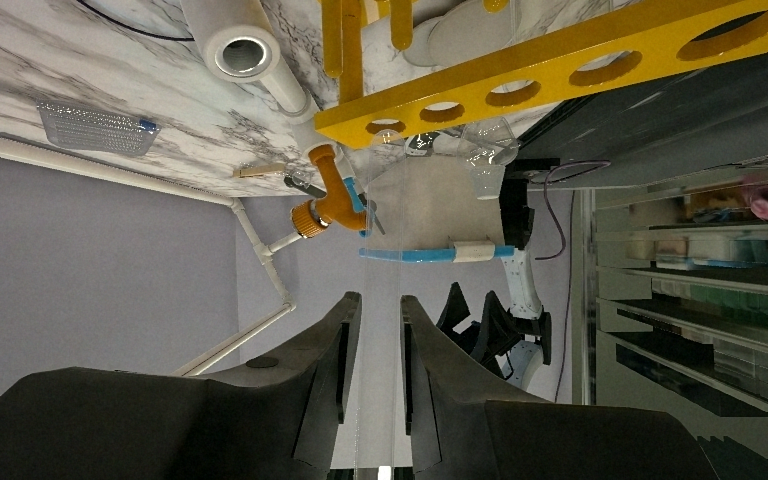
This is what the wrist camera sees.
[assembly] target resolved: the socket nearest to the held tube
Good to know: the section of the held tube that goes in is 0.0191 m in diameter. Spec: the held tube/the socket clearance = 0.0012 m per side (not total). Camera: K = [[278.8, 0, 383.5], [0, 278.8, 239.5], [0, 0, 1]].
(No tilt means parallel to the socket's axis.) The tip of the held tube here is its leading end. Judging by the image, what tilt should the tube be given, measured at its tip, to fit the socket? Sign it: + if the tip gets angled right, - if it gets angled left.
-4°

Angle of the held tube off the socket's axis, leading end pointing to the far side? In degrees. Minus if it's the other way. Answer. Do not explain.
5

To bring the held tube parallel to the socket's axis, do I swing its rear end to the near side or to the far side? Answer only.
Far side

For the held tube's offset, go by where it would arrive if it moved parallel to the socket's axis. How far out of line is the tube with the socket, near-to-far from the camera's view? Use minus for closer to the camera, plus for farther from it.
-2.4 mm

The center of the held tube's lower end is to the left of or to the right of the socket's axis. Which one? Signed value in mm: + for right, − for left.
1.6
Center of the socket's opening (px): (385, 128)
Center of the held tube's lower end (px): (388, 131)
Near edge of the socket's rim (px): (385, 119)
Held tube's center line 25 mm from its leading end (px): (386, 176)
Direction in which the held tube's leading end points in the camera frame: [0.04, -1.00, 0.09]
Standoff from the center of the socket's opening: 2.8 mm
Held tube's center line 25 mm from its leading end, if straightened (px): (390, 177)
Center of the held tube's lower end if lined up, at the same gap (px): (385, 133)
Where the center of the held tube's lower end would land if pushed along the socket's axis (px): (388, 126)
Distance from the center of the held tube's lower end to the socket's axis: 2.9 mm
